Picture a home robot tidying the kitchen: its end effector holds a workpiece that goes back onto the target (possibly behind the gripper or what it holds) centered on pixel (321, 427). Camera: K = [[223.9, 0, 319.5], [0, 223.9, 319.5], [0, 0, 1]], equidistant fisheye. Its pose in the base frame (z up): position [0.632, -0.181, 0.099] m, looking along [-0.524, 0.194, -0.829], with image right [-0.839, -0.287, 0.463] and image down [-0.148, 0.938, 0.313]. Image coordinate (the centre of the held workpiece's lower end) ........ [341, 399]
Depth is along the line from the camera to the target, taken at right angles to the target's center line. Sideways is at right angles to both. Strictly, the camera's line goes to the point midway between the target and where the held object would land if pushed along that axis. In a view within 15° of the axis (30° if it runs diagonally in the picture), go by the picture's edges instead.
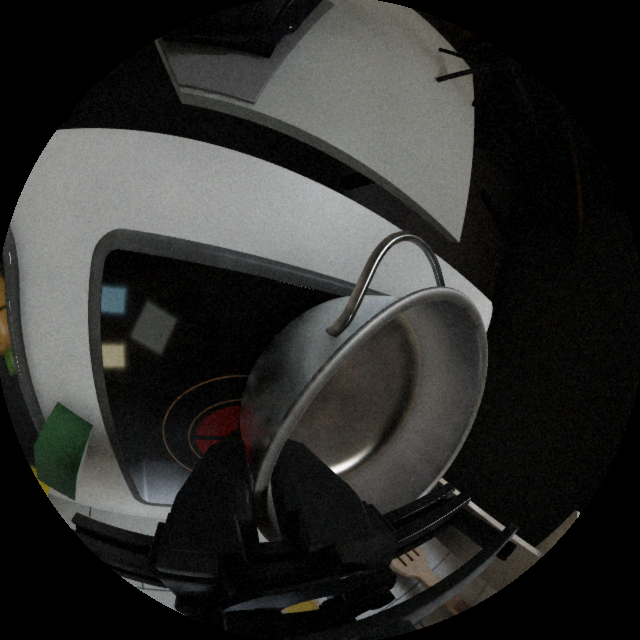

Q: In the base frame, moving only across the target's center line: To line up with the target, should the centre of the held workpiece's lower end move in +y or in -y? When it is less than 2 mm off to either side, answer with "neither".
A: +y

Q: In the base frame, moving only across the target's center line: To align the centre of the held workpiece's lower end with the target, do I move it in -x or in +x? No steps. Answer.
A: -x

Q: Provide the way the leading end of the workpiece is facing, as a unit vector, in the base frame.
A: [-0.04, 0.17, -0.99]

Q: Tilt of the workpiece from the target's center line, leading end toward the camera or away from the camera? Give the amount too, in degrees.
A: Away, 8°

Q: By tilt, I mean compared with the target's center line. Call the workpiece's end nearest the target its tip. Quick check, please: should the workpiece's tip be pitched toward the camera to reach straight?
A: Yes

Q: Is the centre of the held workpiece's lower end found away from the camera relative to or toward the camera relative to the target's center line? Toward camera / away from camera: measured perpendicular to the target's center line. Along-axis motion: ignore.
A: Toward

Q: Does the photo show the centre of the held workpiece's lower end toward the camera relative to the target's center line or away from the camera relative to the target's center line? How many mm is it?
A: Toward, 34.2 mm

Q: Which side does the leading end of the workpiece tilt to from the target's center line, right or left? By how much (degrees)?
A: Left, 5°

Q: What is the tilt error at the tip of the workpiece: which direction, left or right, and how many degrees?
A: Left, 5°

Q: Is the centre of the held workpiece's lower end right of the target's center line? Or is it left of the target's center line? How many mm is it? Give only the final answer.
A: Right, 20.8 mm

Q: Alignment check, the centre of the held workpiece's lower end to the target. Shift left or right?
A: Left

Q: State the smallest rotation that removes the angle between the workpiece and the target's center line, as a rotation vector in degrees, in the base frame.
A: [-10, -2, 0]

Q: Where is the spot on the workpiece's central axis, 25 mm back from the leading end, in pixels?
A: [371, 421]

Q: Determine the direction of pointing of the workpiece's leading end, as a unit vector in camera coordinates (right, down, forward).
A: [-0.47, -0.15, 0.87]

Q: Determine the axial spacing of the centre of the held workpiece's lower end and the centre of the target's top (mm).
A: 18.4 mm

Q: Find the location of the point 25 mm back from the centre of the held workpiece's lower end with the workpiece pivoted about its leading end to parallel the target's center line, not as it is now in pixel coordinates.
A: [370, 428]

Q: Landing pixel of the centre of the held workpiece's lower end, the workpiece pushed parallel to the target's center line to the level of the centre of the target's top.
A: [325, 381]
